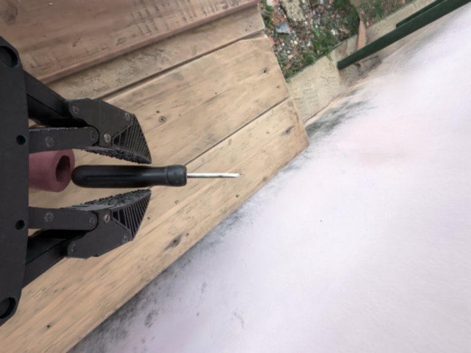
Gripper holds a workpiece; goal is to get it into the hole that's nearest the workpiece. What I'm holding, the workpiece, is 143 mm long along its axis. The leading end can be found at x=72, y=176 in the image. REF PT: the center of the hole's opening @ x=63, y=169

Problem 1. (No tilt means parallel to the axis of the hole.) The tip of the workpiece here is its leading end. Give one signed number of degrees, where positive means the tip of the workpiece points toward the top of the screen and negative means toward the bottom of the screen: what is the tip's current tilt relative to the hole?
-10
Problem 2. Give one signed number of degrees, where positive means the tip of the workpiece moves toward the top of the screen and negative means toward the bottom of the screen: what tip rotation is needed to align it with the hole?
10
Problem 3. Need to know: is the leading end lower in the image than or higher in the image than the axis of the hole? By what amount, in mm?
4.3 mm lower
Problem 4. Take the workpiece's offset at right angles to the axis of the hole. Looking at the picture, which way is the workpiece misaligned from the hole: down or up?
Down
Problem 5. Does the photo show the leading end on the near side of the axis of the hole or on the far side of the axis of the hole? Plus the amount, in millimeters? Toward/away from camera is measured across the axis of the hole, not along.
10.0 mm to the far side
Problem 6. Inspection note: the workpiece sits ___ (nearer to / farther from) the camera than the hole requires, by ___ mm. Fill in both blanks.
Farther from, 10.0 mm
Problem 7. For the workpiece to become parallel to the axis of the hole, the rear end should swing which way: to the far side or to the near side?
far side
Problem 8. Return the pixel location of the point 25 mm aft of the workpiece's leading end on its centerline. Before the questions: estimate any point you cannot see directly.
x=106, y=176
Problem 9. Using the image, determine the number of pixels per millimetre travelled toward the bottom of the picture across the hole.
1.3
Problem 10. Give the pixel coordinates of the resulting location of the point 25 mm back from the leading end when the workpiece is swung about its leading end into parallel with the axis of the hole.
x=105, y=181
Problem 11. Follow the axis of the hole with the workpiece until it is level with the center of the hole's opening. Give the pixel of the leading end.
x=68, y=175
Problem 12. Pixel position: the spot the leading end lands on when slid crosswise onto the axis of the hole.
x=67, y=169
